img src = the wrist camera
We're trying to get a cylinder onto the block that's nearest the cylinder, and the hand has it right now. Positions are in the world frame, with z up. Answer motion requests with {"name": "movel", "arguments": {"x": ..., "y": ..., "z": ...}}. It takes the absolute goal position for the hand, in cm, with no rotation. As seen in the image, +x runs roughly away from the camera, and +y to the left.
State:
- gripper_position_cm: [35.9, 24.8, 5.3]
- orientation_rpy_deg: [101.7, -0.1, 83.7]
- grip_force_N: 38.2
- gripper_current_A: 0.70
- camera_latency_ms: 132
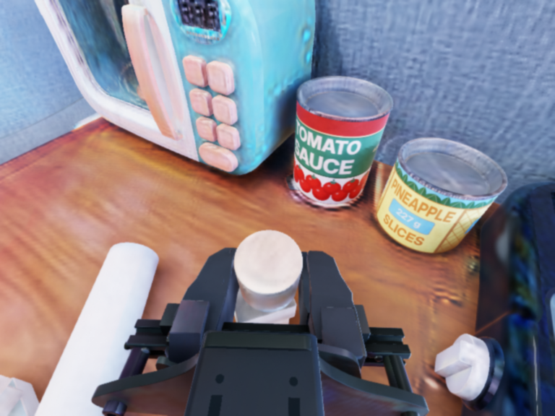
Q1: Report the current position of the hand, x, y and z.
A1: [35.9, 24.8, 5.3]
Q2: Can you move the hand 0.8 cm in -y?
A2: {"name": "movel", "arguments": {"x": 35.9, "y": 24.0, "z": 5.3}}
